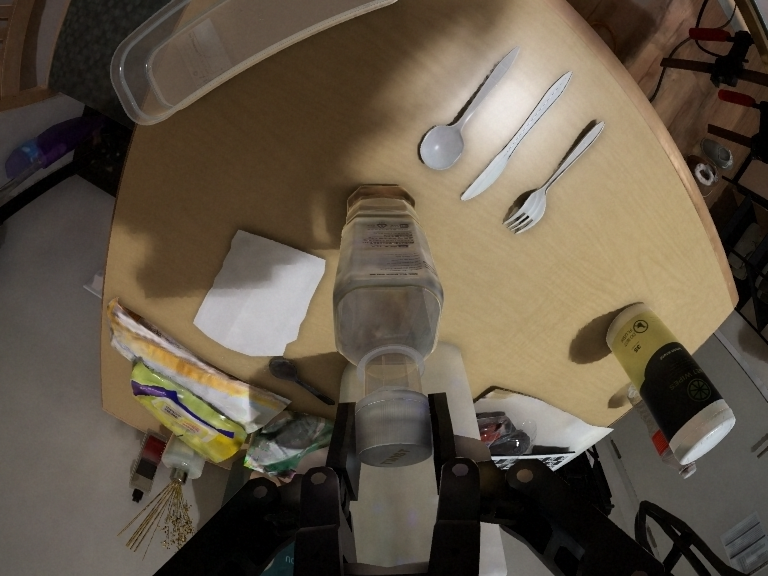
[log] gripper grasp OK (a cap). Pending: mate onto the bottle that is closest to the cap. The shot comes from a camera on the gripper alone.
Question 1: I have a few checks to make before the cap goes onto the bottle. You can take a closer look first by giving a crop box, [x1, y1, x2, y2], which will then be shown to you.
[290, 350, 440, 500]
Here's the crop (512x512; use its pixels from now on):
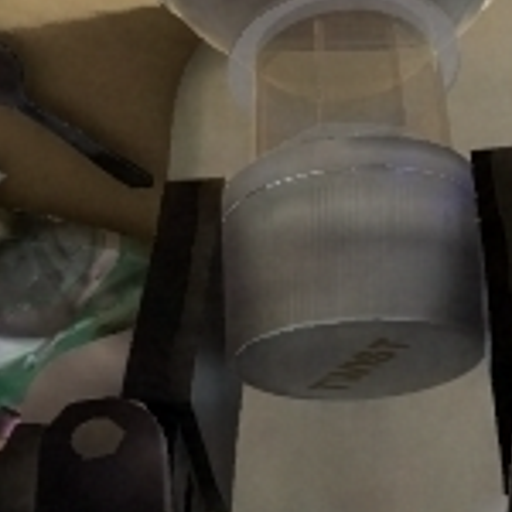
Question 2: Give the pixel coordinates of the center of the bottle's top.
(351, 186)
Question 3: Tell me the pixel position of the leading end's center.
(350, 199)
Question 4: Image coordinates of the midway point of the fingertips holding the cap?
(358, 215)
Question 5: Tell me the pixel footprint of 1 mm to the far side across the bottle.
4.7
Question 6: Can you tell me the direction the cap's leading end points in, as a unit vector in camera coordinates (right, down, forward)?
[-0.04, -0.69, 0.73]
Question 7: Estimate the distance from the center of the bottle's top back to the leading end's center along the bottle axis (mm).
4.7 mm
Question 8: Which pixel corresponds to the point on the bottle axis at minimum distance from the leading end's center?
(353, 215)
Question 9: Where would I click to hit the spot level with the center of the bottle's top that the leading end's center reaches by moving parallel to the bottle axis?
(348, 169)
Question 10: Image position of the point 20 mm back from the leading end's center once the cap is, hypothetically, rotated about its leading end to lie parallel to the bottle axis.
(358, 340)
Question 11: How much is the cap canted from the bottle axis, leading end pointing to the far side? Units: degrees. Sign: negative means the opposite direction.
-10
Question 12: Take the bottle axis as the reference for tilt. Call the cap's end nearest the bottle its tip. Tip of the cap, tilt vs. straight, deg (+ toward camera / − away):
10°
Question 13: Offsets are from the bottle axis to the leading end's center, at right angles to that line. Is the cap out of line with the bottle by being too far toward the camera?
Yes
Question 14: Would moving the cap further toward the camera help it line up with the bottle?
No
